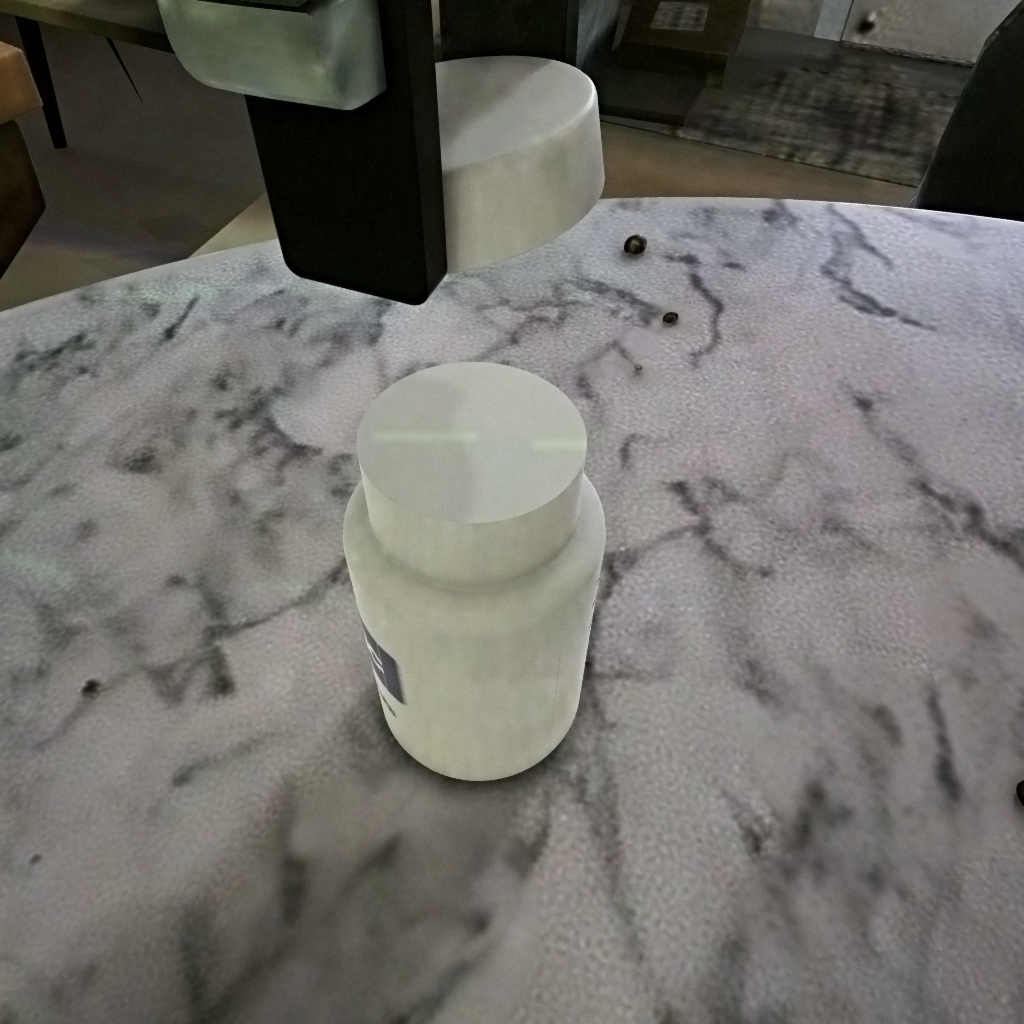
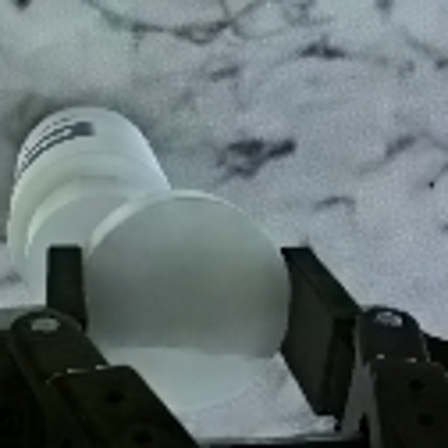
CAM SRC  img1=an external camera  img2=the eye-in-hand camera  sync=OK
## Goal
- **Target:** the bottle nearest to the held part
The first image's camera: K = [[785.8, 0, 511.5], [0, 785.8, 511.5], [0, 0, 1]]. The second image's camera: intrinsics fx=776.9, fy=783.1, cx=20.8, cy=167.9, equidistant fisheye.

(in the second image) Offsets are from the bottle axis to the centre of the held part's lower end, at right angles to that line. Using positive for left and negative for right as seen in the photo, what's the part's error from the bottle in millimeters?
-16 mm
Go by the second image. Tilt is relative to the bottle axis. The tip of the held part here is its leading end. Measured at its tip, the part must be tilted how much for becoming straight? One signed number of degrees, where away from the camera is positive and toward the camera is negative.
-10°
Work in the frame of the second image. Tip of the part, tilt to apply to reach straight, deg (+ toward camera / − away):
10°
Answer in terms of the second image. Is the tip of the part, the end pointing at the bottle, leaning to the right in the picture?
No
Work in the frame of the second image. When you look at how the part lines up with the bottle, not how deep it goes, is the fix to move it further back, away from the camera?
Yes
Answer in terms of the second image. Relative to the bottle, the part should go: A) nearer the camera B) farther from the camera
B
